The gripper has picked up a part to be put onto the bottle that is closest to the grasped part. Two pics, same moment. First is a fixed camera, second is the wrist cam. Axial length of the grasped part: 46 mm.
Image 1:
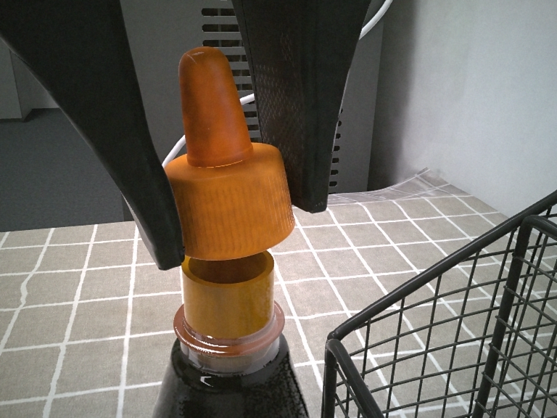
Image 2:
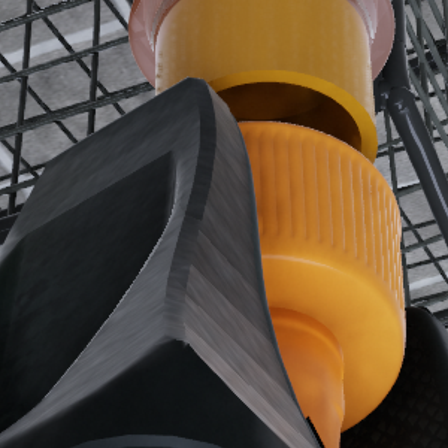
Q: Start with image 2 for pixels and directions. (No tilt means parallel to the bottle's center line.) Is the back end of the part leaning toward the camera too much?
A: Yes
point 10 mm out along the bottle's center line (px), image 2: [270, 217]
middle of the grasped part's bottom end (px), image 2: [256, 233]
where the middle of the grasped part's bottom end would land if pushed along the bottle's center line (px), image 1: [235, 265]
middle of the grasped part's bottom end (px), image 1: [235, 231]
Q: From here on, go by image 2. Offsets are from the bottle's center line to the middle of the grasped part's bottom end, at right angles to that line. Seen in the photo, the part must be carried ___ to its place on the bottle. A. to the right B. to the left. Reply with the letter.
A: A
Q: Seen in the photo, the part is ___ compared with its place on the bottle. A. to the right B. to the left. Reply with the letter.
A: B
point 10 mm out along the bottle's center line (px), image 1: [227, 229]
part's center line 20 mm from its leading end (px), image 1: [221, 157]
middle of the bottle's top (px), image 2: [267, 149]
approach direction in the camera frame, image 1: [-0.02, 0.91, 0.41]
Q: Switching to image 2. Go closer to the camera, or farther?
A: Closer.
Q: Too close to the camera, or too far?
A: Too far.
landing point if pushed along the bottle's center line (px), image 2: [254, 163]
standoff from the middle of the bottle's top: 10 mm
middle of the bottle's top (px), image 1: [228, 262]
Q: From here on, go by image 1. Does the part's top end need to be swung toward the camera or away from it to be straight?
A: The top end needs to be swung toward the camera.
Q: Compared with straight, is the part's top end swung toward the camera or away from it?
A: The top end is swung away from the camera.
